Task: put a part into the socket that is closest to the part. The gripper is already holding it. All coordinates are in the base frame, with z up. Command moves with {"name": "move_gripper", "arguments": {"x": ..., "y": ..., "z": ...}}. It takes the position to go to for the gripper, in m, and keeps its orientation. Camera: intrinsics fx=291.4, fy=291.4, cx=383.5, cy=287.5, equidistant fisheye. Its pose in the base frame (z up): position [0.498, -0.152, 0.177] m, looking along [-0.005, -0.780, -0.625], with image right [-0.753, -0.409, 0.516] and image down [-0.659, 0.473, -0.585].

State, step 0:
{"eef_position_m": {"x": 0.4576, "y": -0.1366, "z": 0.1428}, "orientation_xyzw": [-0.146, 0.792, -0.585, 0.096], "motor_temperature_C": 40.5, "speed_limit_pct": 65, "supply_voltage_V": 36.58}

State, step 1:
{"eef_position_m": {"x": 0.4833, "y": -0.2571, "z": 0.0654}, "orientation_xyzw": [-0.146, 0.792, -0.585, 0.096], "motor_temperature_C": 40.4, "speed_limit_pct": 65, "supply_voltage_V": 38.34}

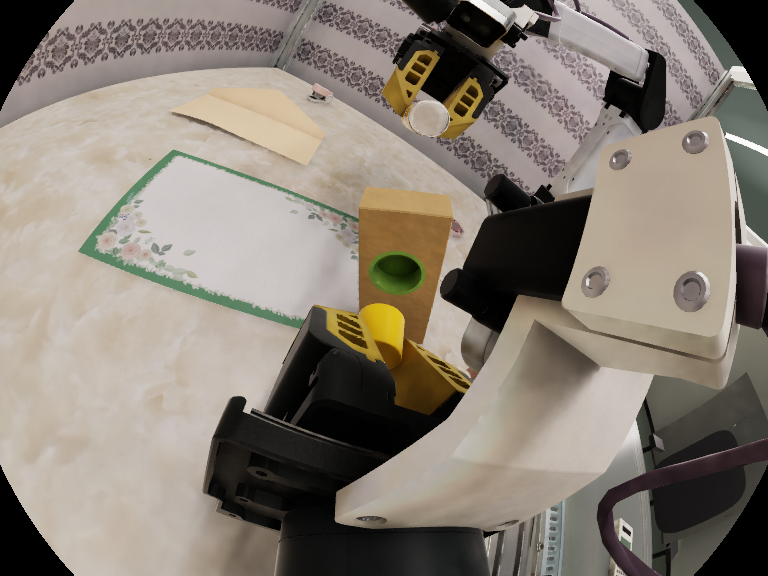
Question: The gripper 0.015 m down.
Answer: {"name": "move_gripper", "arguments": {"x": 0.4833, "y": -0.2571, "z": 0.0504}}

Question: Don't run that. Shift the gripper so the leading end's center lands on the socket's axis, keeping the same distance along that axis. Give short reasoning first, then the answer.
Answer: Now at {"x": 0.4833, "y": -0.2571, "z": 0.0654}
Move by {"x": -0.0036, "y": -0.0014, "z": 0.0055}
x: 0.4833 - 0.0036 = 0.4797
y: -0.2571 - 0.0014 = -0.2585
z: 0.0654 + 0.0055 = 0.0709
Answer: {"name": "move_gripper", "arguments": {"x": 0.4797, "y": -0.2585, "z": 0.0709}}

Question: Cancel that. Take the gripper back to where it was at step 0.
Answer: {"name": "move_gripper", "arguments": {"x": 0.4576, "y": -0.1366, "z": 0.1428}}
